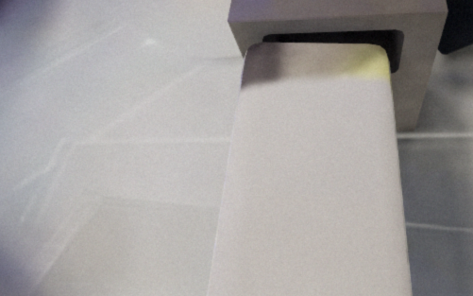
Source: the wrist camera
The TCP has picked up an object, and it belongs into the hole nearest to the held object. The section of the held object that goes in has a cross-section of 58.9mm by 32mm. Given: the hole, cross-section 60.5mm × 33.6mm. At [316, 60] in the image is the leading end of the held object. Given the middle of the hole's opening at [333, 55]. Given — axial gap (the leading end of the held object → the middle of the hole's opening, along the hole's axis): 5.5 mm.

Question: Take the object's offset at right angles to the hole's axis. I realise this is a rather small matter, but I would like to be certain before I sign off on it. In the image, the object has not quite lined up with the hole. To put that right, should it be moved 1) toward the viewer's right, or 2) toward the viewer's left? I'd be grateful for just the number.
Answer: 1
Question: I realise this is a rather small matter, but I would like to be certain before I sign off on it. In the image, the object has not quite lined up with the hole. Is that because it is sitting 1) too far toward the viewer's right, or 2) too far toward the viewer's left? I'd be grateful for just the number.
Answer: 2
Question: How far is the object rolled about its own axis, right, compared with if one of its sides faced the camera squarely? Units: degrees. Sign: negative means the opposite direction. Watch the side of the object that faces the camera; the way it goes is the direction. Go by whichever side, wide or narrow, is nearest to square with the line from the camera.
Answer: 0
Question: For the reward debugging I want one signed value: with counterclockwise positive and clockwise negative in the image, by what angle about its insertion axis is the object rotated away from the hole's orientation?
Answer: -6°
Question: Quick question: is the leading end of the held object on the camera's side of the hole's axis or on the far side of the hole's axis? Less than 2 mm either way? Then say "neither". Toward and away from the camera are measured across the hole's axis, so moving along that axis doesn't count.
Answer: camera's side
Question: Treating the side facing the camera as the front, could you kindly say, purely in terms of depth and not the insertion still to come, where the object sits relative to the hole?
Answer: In front of it
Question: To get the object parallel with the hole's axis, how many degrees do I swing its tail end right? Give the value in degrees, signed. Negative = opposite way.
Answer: 0
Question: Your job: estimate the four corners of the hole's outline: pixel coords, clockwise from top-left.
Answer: [259, 34], [405, 29], [398, 73], [273, 76]
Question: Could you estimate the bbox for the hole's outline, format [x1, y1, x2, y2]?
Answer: [259, 29, 405, 76]
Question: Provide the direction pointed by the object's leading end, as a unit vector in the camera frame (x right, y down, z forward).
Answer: [0.04, -0.83, 0.55]
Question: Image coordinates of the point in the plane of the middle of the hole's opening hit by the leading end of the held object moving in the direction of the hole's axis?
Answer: [316, 50]
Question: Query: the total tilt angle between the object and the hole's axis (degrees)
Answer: 1
